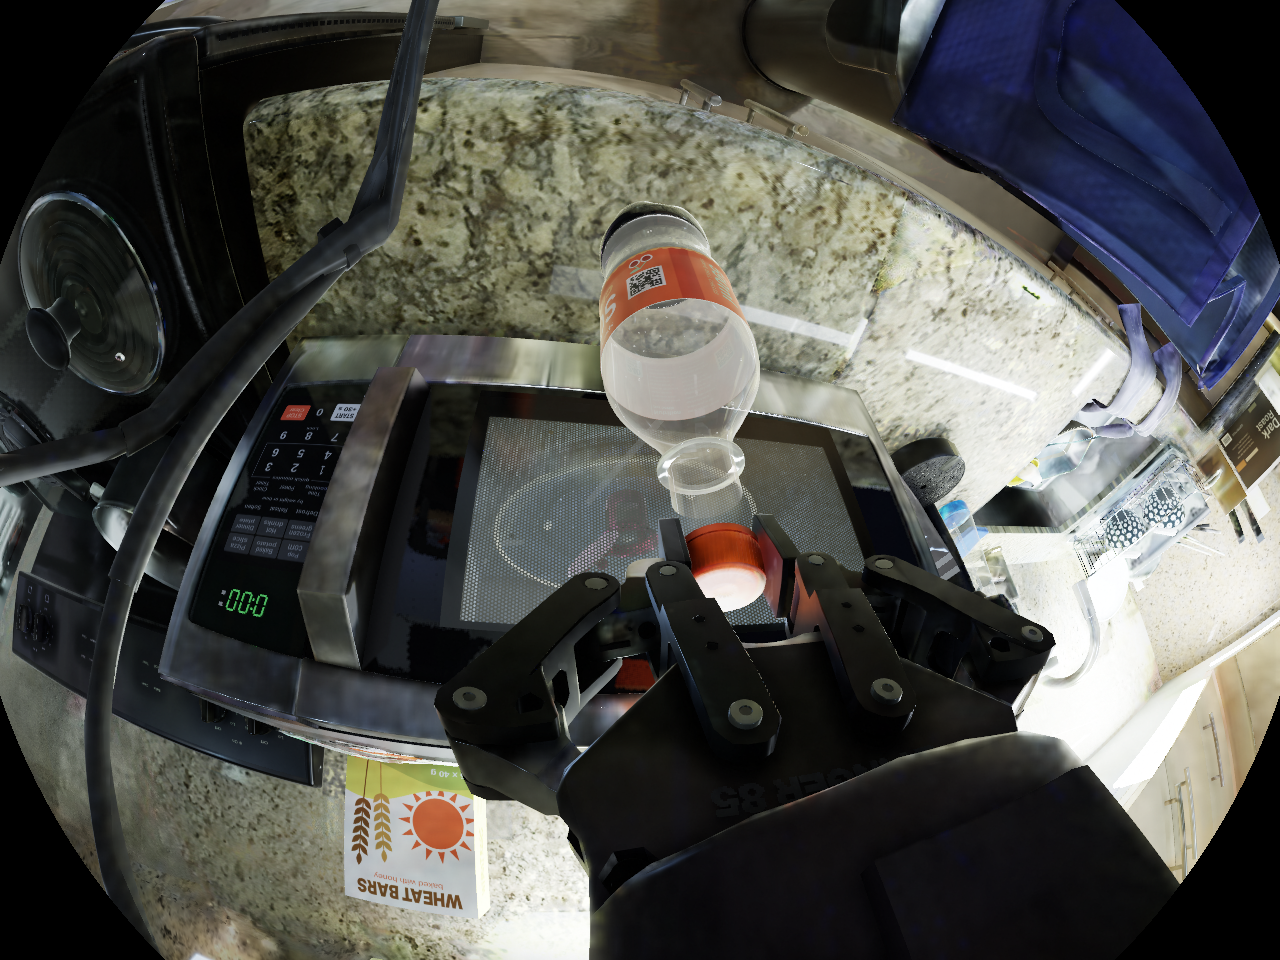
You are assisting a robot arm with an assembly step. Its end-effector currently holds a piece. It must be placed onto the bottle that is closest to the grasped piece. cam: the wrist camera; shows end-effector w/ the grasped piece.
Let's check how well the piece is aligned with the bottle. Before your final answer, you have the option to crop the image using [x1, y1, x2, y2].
[590, 390, 820, 620]
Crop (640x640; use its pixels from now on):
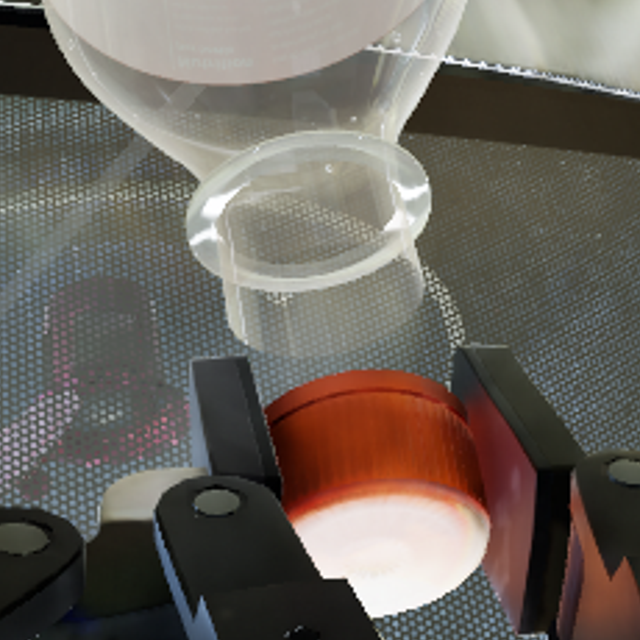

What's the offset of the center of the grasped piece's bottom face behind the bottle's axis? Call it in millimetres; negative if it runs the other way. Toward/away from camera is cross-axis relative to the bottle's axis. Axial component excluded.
+9.3

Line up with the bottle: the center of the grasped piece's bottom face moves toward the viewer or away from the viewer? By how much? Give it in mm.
9.3 mm toward

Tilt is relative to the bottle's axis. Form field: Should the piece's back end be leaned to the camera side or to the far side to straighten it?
The back end should be leaned 12° to the far side.

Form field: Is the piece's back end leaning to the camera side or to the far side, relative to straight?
The back end leans 12° to the camera side.

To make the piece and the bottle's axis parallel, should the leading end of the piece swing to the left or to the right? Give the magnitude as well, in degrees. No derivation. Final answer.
1° left

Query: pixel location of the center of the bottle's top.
[310, 222]

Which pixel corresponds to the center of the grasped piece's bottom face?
[356, 448]

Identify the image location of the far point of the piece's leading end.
[367, 515]

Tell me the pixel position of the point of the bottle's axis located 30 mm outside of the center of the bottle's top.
[348, 420]

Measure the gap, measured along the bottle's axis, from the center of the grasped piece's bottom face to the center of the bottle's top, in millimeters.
29.2

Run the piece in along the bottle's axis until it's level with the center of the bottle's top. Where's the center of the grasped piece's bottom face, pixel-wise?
[321, 261]
